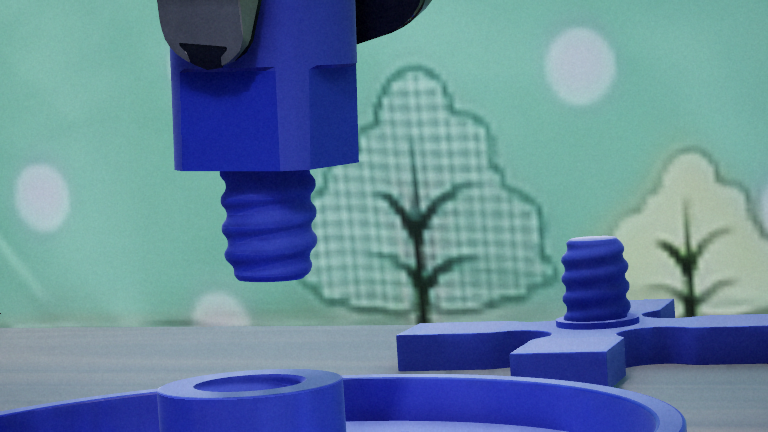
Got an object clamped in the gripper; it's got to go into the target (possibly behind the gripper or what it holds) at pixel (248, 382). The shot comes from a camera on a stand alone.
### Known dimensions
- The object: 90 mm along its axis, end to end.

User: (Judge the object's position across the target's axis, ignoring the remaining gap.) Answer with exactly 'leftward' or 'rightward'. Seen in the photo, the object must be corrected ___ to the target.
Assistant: leftward
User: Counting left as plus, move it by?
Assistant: 7 mm
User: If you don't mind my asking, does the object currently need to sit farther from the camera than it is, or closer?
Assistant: farther
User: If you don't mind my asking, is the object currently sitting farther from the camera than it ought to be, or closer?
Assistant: closer
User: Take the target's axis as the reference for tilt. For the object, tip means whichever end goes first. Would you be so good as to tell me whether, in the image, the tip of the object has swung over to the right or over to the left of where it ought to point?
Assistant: It has swung 1.8° over to the left.
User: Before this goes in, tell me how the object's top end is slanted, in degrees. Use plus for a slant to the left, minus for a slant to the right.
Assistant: -1.8°
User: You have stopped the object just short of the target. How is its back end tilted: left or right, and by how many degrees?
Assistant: Right, 1.8°
